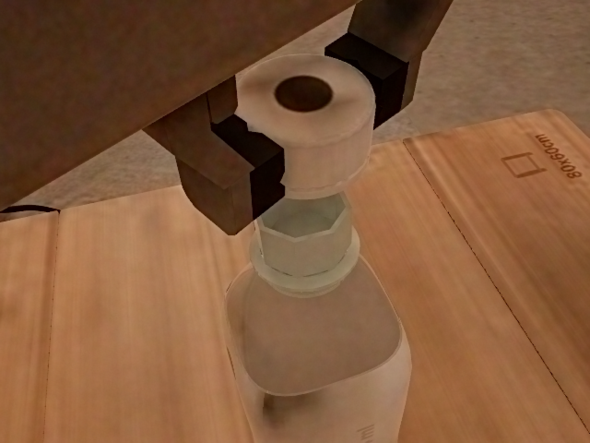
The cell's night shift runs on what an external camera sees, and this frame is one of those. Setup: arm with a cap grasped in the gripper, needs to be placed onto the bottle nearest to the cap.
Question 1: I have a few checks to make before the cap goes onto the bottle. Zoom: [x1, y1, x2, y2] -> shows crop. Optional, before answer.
[150, 10, 430, 290]
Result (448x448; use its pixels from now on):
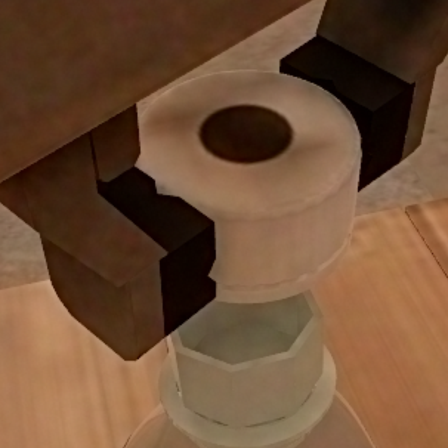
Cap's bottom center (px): (246, 227)
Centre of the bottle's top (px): (240, 311)
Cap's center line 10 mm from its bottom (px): (246, 175)
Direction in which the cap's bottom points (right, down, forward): [0.01, 0.64, 0.77]
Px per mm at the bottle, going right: 6.2
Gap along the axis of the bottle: 16 mm
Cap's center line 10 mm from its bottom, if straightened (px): (242, 172)
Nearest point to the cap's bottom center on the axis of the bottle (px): (234, 233)

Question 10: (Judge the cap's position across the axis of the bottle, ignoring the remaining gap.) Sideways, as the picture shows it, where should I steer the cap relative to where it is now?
Further left

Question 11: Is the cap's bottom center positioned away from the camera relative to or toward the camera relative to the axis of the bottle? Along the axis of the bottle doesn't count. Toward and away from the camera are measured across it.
Away

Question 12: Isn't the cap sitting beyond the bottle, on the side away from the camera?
Yes

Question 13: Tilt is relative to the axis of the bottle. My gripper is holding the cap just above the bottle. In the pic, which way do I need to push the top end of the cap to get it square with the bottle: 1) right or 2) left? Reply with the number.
2

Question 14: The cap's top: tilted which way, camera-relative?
Toward the camera.

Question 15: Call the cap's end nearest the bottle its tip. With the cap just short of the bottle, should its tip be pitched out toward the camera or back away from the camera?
Out toward the camera
